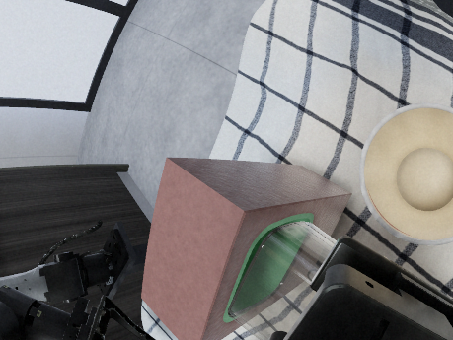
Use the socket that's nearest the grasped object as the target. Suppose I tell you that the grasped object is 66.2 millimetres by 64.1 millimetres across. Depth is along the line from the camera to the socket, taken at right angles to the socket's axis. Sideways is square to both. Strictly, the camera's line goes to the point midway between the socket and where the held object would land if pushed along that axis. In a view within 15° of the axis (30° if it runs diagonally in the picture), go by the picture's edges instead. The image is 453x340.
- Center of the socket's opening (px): (271,267)
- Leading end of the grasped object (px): (272,267)
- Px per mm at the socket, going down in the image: 1.6
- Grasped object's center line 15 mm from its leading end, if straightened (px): (292,281)
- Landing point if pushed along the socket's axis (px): (268,264)
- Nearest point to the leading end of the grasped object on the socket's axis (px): (275,269)

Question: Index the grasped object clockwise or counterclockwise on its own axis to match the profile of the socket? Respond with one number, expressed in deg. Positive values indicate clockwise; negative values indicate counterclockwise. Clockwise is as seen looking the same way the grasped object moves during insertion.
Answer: -7

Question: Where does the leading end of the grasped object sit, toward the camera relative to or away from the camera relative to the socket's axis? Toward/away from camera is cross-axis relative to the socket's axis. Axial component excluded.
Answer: Toward

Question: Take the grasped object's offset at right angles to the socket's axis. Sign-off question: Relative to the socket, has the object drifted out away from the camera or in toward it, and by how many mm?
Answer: In toward the camera, 7.3 mm

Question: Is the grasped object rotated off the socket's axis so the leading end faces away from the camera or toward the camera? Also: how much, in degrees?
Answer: 0°
